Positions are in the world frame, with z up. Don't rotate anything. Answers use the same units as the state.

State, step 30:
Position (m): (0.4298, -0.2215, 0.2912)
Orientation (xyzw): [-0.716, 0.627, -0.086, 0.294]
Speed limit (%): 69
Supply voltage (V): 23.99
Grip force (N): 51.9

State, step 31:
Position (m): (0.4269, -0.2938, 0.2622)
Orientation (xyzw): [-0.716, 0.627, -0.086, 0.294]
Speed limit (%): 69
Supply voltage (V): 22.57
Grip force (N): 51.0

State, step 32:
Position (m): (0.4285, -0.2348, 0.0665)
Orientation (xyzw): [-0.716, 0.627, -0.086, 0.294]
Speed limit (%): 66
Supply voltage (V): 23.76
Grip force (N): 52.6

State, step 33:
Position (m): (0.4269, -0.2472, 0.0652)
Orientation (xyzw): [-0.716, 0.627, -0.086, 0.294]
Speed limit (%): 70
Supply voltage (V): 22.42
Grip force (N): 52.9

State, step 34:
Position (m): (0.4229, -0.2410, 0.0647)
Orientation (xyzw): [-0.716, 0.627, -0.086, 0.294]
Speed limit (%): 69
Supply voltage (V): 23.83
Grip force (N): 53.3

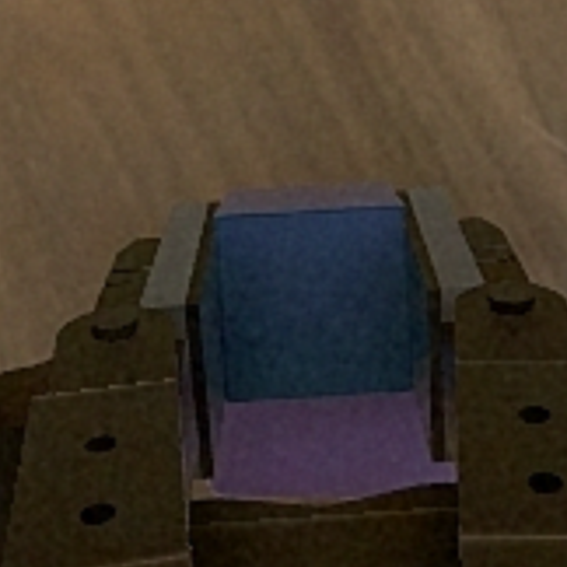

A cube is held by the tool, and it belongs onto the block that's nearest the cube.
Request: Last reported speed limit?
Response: 69%
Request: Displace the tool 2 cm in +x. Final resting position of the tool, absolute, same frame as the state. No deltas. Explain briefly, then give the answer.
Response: Now at (0.4229, -0.2410, 0.0647)
Move by (0.0200, 0.0000, 0.0000)
x: 0.4229 + 0.0200 = 0.4429
y: -0.2410 + 0.0000 = -0.2410
z: 0.0647 + 0.0000 = 0.0647
Final answer: (0.4429, -0.2410, 0.0647)
